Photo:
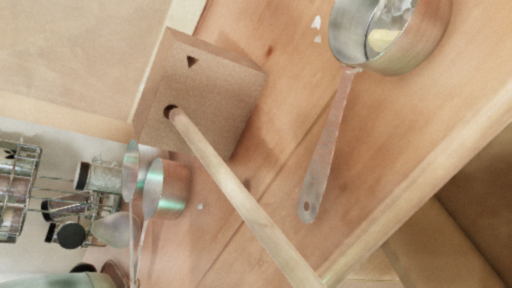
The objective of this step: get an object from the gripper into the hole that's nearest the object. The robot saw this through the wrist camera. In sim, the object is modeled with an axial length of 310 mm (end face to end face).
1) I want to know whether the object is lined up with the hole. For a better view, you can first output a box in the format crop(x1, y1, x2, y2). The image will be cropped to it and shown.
crop(130, 60, 230, 160)
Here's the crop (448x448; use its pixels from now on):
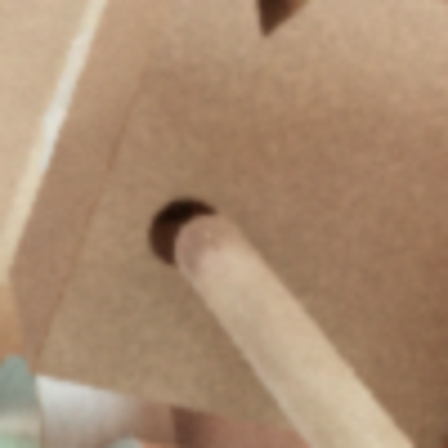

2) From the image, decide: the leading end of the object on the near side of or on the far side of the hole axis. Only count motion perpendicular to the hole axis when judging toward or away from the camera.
Near side

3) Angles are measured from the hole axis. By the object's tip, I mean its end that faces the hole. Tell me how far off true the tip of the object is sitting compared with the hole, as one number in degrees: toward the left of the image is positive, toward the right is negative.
8°

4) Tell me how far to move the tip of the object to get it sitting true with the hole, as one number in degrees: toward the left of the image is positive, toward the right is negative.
-8°

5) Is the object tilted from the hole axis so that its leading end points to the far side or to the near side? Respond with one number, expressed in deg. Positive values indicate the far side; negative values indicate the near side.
-7

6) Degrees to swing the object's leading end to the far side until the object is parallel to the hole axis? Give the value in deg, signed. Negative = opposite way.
7

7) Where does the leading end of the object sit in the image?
(200, 237)

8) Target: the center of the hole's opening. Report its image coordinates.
(185, 233)

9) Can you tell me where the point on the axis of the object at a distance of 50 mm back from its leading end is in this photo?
(318, 392)

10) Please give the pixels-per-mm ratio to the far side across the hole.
5.0

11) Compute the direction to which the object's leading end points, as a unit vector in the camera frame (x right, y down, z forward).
[-0.50, -0.52, 0.69]

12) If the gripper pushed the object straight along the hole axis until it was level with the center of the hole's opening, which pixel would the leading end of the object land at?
(180, 190)

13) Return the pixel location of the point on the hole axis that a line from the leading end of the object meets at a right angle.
(205, 281)

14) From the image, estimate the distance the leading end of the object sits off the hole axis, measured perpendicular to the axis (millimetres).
8 mm

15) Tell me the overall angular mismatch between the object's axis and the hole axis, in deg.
11°
